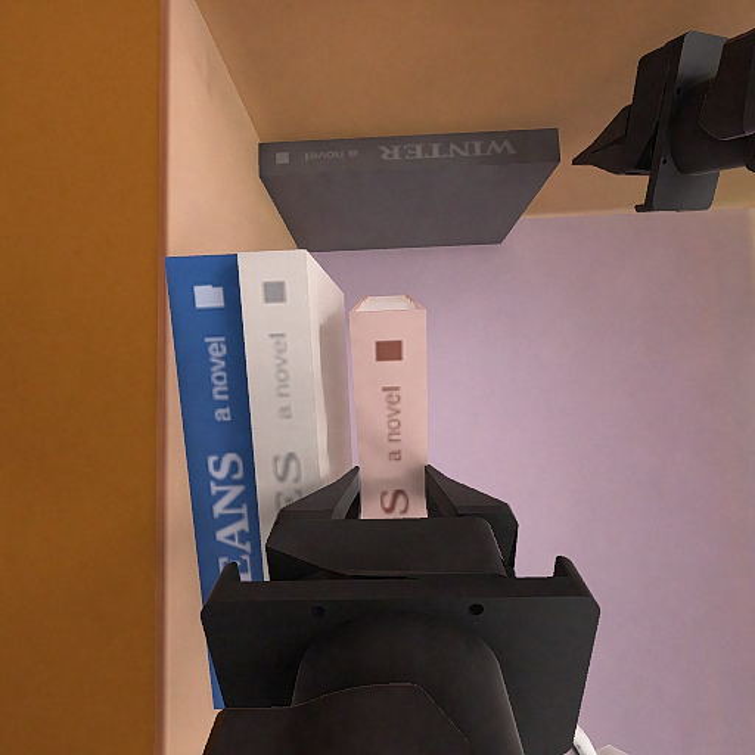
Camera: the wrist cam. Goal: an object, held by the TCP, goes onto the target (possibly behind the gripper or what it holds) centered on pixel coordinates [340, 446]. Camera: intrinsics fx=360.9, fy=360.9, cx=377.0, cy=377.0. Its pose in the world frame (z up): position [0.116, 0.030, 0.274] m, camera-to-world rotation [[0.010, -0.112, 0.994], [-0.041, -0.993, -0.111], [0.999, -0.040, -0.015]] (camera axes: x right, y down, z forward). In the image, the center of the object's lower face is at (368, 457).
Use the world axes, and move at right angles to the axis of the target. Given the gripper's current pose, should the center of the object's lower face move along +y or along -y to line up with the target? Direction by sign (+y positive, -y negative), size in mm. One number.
+14.7

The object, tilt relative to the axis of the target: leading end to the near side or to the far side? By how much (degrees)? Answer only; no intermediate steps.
1° to the far side

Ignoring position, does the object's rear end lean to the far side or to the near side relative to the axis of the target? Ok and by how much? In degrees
1° to the near side

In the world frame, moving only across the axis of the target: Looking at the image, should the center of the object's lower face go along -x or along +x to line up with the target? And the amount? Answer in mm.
Unclear from this view: somewhere between 20.0 mm -x and 6.0 mm -x. A closer look or another angle would help.

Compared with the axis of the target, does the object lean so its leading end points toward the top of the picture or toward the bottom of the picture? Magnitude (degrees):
0°

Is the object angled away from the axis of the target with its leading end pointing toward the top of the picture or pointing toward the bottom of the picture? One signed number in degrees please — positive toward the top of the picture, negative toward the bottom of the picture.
0

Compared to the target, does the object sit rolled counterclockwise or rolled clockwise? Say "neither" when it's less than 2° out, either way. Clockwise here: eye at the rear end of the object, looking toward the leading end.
Counterclockwise

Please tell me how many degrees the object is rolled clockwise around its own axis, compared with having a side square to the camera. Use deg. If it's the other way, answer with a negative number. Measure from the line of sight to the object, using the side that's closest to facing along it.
-28

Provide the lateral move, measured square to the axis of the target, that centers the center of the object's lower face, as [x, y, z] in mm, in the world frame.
[-17.7, 14.7, 0.0]

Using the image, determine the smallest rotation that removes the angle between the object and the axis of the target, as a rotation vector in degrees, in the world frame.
[0, 1, 0]

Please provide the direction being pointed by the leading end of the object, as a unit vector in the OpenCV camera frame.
[-1.00, 0.04, 0.03]

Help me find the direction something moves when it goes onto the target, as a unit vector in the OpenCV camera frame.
[-1.00, 0.04, 0.01]

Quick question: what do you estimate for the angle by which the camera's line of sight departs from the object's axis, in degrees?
87

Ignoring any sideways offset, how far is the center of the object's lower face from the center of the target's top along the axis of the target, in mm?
18.8 mm

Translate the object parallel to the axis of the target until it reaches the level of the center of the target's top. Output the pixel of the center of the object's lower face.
(344, 458)

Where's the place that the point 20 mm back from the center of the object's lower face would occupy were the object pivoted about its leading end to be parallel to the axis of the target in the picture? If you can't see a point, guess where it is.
(394, 456)
